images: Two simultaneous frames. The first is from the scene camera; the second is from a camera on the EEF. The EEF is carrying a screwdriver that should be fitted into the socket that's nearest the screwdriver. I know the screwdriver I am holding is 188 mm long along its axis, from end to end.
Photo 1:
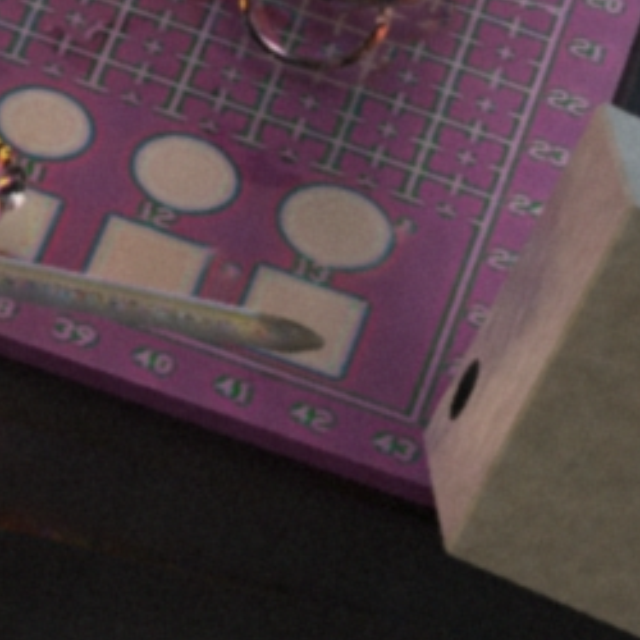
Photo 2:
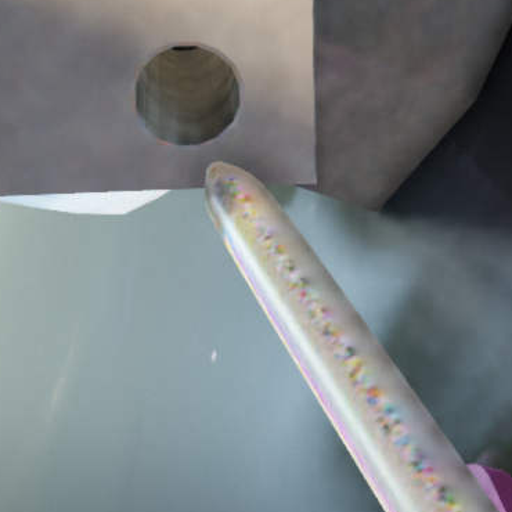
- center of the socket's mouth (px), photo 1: [464, 389]
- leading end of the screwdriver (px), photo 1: [325, 344]
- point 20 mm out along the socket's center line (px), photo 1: [299, 316]
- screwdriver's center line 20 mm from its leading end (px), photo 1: [144, 304]
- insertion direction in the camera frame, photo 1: [0.90, 0.39, 0.19]
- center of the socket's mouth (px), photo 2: [186, 96]
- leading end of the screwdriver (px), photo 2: [215, 167]
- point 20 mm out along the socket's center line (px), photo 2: [191, 200]
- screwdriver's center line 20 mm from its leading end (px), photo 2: [330, 352]
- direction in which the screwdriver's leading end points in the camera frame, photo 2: [-0.46, -0.51, 0.72]
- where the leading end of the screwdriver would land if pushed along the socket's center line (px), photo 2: [208, 88]
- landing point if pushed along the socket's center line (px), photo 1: [458, 403]
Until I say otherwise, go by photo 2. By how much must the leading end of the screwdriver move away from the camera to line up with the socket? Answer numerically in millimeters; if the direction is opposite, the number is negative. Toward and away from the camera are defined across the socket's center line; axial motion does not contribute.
1
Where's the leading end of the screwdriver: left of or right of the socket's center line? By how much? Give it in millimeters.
2 mm right
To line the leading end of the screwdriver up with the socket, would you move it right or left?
left
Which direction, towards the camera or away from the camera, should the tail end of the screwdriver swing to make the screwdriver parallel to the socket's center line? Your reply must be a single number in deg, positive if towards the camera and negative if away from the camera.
11
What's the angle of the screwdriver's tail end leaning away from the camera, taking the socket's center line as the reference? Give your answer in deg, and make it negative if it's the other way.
11
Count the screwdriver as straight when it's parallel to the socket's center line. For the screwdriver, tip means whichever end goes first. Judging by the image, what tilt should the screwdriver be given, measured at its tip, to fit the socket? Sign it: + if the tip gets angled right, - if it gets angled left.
15°
